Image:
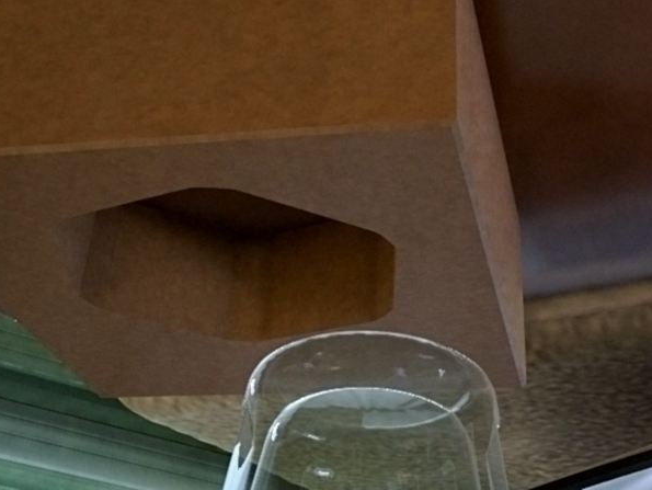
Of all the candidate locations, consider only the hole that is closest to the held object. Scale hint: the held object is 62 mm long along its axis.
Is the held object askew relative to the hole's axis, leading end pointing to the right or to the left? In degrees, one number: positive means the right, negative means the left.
+0.6
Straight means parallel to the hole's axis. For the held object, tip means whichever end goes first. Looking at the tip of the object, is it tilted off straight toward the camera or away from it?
Away
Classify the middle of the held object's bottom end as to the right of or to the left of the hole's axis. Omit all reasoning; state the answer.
right
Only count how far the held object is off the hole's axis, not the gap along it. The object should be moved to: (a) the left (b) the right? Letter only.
a
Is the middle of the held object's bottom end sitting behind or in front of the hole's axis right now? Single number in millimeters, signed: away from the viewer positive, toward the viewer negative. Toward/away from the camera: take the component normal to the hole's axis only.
+30.7
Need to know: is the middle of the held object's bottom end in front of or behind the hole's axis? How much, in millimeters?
30.7 mm behind
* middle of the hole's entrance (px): [229, 273]
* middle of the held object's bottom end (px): [371, 384]
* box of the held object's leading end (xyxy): [251, 325, 493, 436]
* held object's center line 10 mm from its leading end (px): [368, 453]
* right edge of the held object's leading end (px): [492, 393]
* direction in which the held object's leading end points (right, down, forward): [0.04, -0.70, 0.71]
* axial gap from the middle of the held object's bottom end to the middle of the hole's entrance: 2.3 mm
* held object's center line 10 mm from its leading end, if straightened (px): [369, 455]
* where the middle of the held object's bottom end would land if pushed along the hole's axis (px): [372, 369]
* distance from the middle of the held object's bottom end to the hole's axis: 36.9 mm
